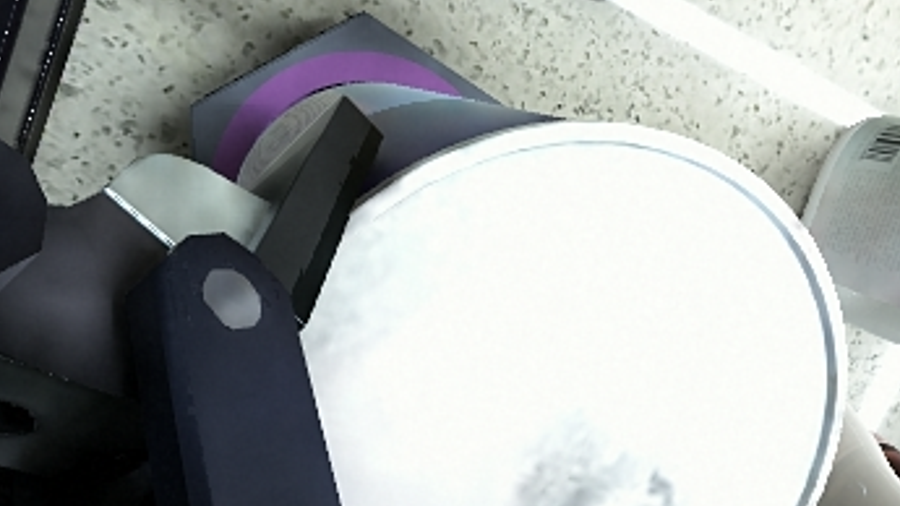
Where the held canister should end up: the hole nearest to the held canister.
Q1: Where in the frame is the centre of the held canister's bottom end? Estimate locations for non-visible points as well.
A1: (372, 222)
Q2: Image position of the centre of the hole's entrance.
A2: (362, 203)
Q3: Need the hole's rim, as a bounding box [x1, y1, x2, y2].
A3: [239, 82, 474, 315]
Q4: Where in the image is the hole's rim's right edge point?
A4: (475, 197)
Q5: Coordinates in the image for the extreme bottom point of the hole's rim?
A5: (365, 315)
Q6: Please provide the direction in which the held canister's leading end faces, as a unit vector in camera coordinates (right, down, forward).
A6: [-0.26, -0.25, 0.93]
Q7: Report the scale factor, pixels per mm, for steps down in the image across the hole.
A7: 2.6
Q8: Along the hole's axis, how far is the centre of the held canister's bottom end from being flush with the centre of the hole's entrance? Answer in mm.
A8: Unclear from nearly end-on: roughly 42 to 69 mm. A look from the side would help.
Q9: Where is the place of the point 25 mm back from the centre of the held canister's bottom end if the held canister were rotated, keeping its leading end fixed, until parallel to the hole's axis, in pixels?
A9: (387, 242)
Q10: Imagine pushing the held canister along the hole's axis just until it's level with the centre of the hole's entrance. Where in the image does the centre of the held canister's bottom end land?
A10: (351, 193)
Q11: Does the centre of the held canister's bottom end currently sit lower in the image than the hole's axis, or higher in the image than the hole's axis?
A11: higher
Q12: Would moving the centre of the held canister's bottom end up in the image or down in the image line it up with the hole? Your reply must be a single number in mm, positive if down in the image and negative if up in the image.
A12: 3.9
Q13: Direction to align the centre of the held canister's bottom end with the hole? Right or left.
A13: right
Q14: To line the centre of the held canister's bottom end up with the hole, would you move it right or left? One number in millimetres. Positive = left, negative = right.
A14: -3.7
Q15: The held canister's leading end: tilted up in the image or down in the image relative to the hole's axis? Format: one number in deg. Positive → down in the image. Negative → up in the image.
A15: 0.3
